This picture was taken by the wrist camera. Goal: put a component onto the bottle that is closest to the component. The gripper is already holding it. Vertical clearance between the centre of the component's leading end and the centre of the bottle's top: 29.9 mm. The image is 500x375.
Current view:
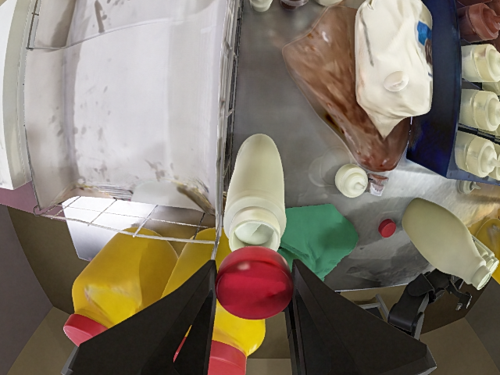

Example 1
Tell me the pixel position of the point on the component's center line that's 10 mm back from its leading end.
[254, 289]

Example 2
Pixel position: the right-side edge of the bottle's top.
[280, 242]

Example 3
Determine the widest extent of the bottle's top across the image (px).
52

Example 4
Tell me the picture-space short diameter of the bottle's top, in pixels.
42

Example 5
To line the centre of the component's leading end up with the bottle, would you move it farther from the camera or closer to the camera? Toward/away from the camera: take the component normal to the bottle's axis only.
closer

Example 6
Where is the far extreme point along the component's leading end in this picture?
[254, 305]

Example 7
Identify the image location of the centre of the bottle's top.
[254, 242]

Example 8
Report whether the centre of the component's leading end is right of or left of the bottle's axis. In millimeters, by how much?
0 mm

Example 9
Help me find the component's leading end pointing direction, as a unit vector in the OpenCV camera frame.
[0.03, -0.18, 0.98]

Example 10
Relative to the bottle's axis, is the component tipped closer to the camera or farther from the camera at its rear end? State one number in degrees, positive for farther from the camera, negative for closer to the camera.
-10

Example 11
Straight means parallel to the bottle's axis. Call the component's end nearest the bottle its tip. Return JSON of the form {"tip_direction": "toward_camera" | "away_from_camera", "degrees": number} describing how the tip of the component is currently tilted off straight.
{"tip_direction": "away_from_camera", "degrees": 10}

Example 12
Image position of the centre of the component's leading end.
[254, 277]

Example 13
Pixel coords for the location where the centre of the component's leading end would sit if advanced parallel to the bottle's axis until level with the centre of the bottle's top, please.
[254, 245]
